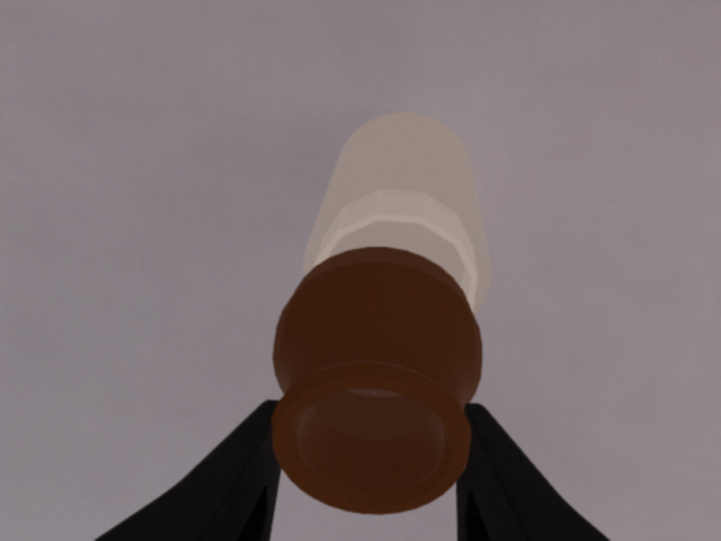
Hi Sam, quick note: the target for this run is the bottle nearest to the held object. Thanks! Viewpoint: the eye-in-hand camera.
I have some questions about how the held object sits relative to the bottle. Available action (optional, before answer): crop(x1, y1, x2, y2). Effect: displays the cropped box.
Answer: crop(210, 161, 590, 541)
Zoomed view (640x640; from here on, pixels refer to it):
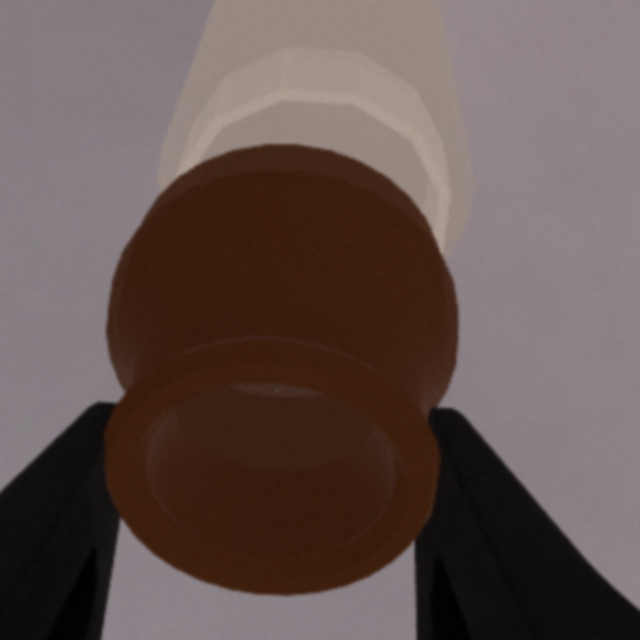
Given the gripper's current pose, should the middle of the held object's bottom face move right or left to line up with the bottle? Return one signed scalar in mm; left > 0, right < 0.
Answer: -2
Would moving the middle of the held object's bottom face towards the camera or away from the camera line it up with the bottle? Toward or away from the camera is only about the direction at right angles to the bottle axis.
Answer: Towards
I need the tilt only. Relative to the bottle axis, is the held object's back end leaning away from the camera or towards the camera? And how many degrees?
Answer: Away, 1°
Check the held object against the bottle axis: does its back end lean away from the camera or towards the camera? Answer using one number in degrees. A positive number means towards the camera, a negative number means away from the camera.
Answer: -1
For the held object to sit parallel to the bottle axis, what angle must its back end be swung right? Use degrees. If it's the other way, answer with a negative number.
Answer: -1
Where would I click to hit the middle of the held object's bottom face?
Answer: [285, 280]
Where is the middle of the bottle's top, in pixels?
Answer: [310, 215]
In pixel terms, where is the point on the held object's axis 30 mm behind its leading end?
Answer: [270, 458]
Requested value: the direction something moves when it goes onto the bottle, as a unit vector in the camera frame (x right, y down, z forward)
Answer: [0.09, -0.49, 0.87]
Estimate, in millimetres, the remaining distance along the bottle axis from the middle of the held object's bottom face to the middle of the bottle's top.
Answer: 5 mm
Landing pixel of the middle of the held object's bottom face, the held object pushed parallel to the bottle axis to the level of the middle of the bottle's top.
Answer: [287, 258]
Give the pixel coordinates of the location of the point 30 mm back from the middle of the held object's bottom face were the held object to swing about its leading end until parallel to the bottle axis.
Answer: [266, 453]
